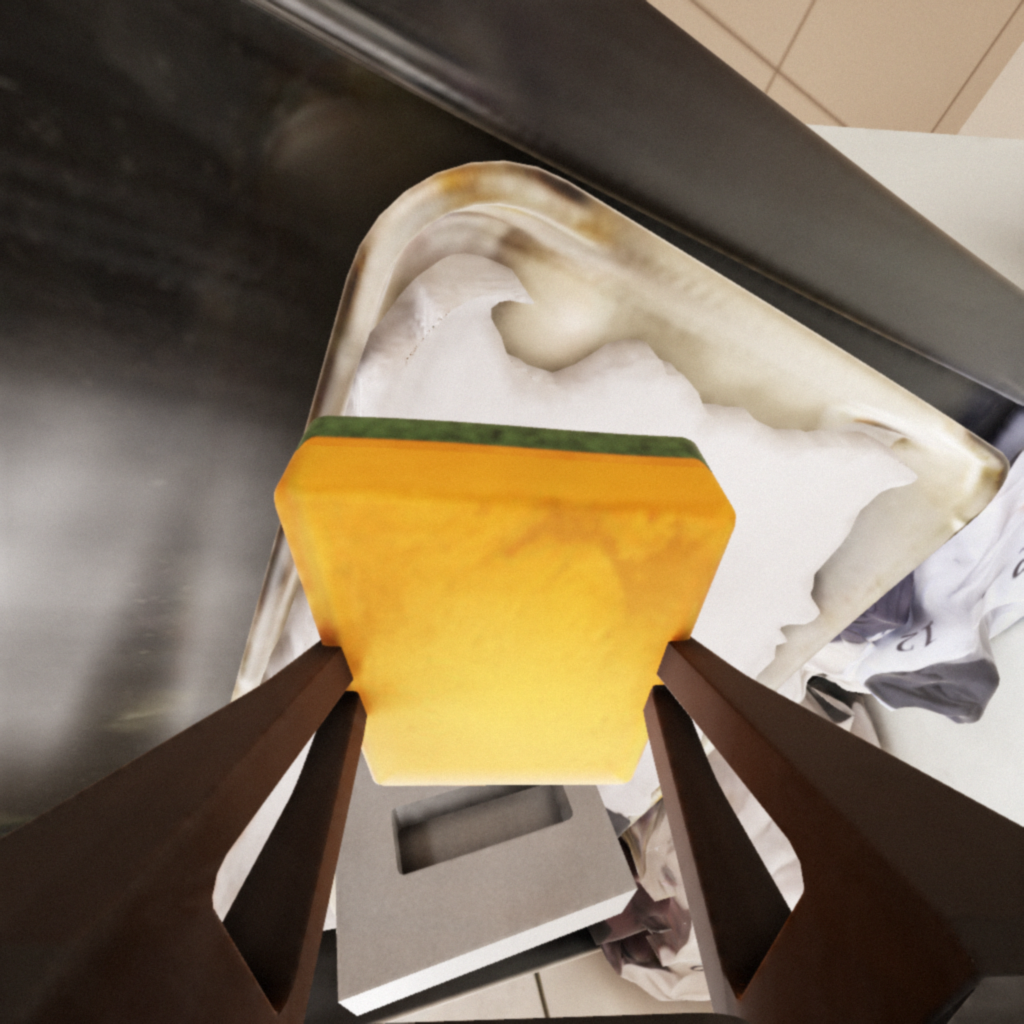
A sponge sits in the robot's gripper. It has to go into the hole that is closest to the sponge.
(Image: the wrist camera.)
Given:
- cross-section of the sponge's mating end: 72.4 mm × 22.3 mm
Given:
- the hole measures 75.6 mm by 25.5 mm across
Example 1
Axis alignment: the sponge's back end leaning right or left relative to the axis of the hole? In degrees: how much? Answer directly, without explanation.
0 degrees

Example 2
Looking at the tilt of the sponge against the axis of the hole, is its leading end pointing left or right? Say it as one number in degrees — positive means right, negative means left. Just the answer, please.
0

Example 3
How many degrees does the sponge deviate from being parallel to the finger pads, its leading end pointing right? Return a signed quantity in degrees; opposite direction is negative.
-1

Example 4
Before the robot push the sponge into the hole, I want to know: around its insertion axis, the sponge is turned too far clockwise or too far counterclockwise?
Too far clockwise

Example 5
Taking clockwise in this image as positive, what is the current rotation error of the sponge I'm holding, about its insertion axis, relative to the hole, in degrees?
+15°

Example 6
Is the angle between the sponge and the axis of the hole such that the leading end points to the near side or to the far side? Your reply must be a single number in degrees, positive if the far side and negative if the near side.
1

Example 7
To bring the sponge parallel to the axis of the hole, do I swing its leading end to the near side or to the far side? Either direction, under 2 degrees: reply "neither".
neither

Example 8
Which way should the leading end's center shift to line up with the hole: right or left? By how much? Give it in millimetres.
Left, 7.2 mm

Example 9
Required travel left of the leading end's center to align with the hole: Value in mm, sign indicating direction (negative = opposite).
7.2

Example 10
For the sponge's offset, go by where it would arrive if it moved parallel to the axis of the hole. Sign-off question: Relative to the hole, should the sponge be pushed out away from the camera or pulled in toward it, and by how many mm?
Out away from the camera, 13.9 mm

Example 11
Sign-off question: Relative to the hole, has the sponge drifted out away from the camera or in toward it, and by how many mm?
In toward the camera, 13.9 mm

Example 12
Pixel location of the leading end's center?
(503, 748)

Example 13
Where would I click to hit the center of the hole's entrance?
(482, 813)

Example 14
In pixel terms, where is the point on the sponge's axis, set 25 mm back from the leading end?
(505, 705)

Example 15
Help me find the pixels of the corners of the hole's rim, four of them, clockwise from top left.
(390, 809), (554, 760), (575, 818), (397, 877)

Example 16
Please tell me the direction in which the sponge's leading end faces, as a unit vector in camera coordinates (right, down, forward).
[-0.03, 0.76, 0.65]

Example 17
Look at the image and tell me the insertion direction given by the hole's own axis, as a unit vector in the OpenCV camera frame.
[-0.03, 0.77, 0.64]

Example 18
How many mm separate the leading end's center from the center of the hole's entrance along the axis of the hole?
90.0 mm

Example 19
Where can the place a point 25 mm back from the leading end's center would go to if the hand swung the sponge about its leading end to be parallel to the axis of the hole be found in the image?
(504, 704)

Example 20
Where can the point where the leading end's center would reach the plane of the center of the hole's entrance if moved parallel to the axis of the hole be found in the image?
(499, 850)
